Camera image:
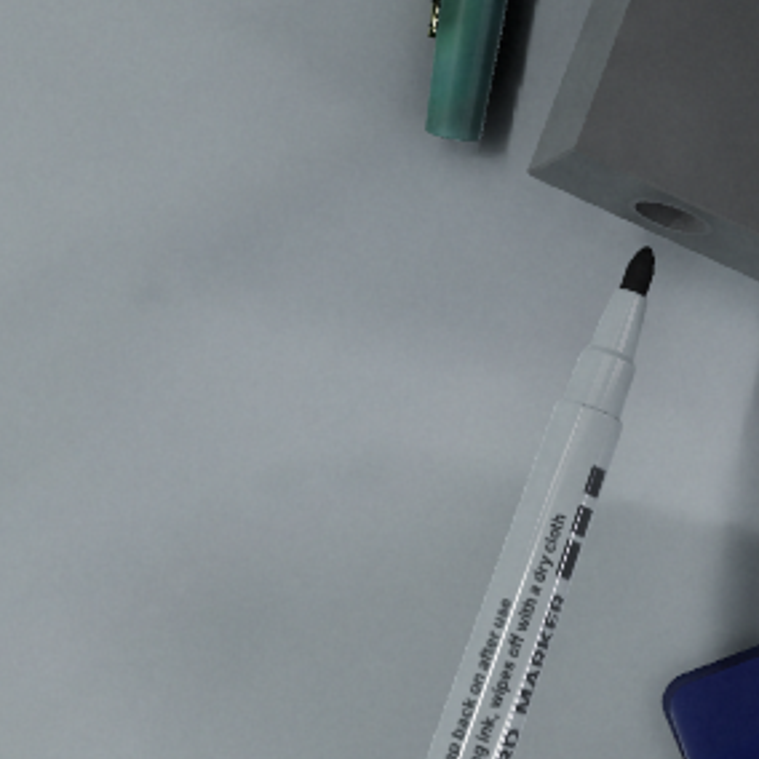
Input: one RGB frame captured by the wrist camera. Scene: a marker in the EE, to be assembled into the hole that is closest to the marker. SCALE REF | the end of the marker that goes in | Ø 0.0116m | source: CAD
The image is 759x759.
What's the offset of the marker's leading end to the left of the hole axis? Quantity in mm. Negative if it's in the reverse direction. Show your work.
Leading end at (648, 247), hole at (670, 217)
Gap along the axis ≈ 6.1 mm
Pushed straight in, it lands at (660, 214)
Its miss has a component of 10.4 px to the left
Scale that way ≈ 6.08 px/mm
Offset = 10.4 / 6.08 = 1.7 mm
So: +1.7
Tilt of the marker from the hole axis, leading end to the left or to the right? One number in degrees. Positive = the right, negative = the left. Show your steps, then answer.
Leading end at (648, 247)
50 mm back along its center line: (546, 538)
If it were straight, that would be at (545, 538)
The difference has a component of 1.1 px to the right
At about 6.43 px/mm, that's 1.1 / 6.43 = 0.2 mm
Its back end leans asin(0.2 / 50) = 0° that way
So: 0
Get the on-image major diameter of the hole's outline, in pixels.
74
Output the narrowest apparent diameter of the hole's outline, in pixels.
21
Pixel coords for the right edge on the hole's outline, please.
(705, 229)
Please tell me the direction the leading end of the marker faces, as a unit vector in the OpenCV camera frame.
[0.35, -0.91, 0.23]
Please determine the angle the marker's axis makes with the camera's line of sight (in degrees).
74
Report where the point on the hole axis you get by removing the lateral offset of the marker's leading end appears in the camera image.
(658, 250)
